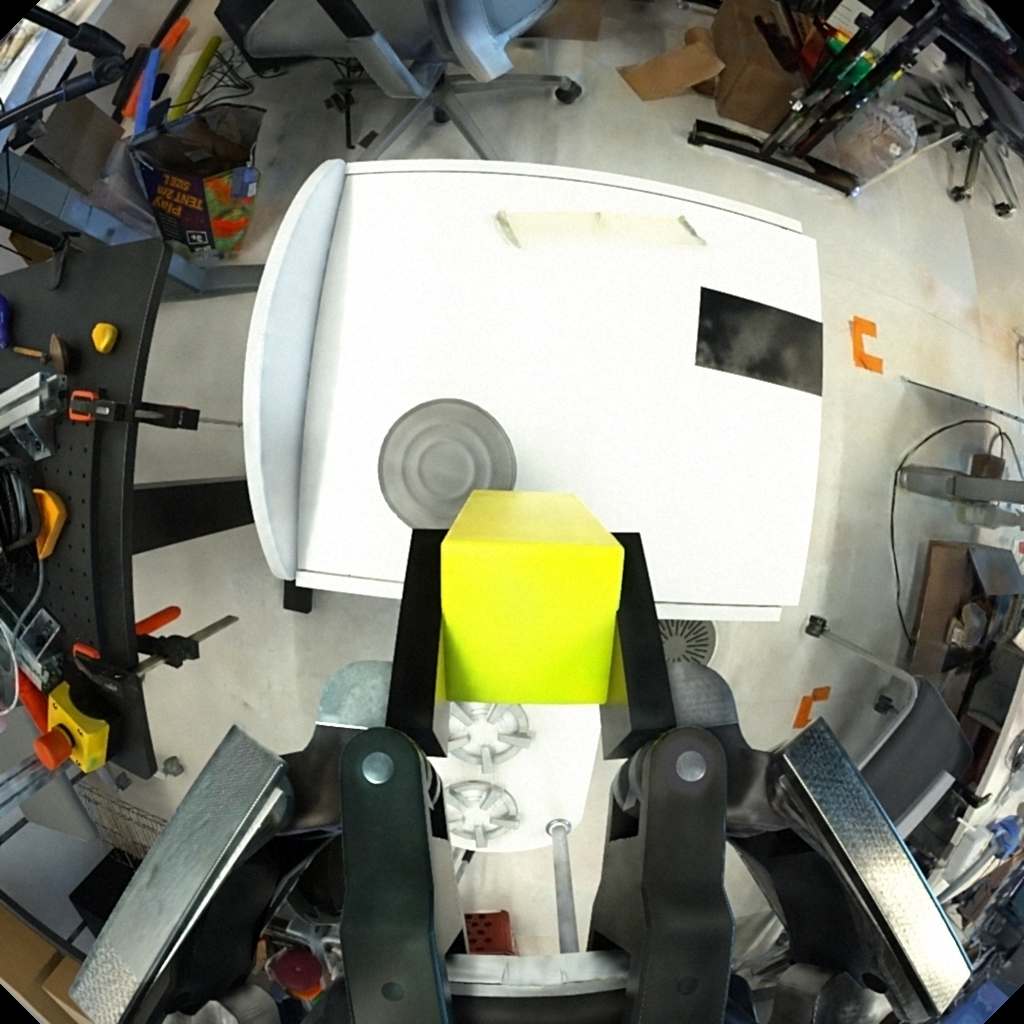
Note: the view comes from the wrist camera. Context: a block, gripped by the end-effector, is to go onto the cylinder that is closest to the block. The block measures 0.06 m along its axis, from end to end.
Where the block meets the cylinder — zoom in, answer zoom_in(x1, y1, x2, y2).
zoom_in(330, 160, 860, 690)
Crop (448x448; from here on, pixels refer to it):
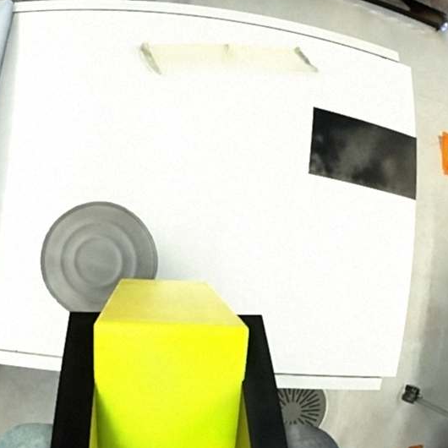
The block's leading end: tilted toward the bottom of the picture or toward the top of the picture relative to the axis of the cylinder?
up
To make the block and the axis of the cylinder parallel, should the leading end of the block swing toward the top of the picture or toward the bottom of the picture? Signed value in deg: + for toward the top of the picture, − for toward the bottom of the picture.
-5
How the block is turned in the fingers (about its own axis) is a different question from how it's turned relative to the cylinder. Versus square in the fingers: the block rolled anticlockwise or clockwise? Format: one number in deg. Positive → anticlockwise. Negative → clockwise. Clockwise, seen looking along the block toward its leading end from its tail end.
-1
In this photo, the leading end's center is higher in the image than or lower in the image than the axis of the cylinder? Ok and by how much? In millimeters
20.0 mm lower
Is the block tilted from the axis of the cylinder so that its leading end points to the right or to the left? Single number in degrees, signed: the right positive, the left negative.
0
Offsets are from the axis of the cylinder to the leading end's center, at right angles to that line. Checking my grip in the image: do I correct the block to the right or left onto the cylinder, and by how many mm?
Left, 23.6 mm
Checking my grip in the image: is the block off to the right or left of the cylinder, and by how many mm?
Right, 23.6 mm
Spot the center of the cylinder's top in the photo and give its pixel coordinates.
(96, 263)
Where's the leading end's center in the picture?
(162, 323)
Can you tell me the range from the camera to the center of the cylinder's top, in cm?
14.7 cm
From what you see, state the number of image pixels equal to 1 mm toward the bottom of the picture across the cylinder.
2.8
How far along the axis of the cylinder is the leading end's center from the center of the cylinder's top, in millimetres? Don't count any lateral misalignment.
Unclear when looking along the axis: probably 2 to 18 mm. A side view would help.
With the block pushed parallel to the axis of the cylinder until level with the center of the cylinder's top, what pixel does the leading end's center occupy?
(161, 318)
